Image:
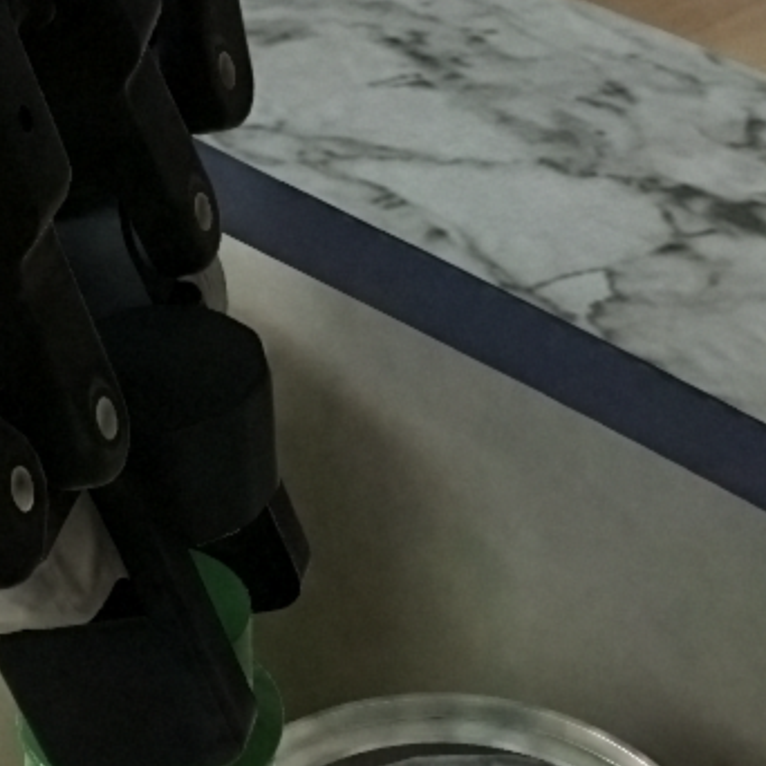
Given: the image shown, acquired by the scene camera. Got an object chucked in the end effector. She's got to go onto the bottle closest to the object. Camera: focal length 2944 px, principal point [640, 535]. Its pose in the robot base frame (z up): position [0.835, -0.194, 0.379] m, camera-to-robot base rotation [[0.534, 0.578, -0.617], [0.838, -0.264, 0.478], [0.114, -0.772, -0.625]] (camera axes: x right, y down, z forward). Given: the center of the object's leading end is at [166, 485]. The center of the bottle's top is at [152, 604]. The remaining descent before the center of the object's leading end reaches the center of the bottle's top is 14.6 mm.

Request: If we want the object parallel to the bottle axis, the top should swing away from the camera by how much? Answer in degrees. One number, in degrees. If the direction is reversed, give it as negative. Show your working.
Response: If it were straight, the object would be seen about 52° from end-on
It's seen about 53° from end-on
Its top leans 53 - 52 = 1° away from the camera, so its lower end points towards the camera
So: -1
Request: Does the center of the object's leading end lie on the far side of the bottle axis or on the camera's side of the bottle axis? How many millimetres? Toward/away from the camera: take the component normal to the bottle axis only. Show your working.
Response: Lower end at [166, 485], bottle at [152, 604]
Gap along the axis ≈ 14.6 mm
Pushed straight on, it lands at [164, 596]
Its miss has a component of 8.3 px away from the camera
Scale that way ≈ 6.33 px/mm
Offset = 8.3 / 6.33 = 1.3 mm
So: Far side, 1.3 mm
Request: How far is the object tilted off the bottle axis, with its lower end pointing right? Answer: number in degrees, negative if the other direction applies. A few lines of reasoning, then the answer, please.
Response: Lower end at [166, 485]
10 mm back along its center line: [157, 404]
If it were straight, that would be at [167, 405]
The difference has a component of 10.7 px left
At about 10.35 px/mm, that's 10.7 / 10.35 = 1.0 mm
Its top leans asin(1.0 / 10) = 6° that way, so its lower end points right
So: 6
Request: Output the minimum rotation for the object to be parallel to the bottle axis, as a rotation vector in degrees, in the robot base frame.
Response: [-5, 4, 0]
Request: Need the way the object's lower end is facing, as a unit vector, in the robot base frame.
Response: [0.06, 0.08, -0.99]
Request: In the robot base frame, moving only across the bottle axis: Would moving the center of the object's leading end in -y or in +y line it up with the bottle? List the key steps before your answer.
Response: Move right ≈ -1.2 mm, along [0.44, 0.90, 0.00]
Move away from the camera ≈ -1.3 mm, along [-0.90, 0.44, 0.00]
y: -1.2 × 0.9 + -1.3 × 0.44 = -1.7 mm
So: -y
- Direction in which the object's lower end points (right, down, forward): [-0.01, 0.78, 0.62]
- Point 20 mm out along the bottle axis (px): [154, 450]
